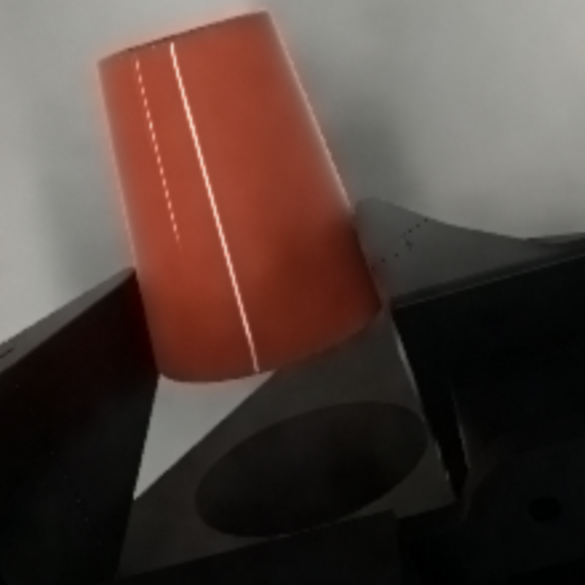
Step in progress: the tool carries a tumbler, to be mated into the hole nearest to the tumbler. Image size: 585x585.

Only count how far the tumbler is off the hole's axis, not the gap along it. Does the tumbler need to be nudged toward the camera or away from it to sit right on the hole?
Toward it

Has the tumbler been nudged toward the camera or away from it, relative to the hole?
Away from it
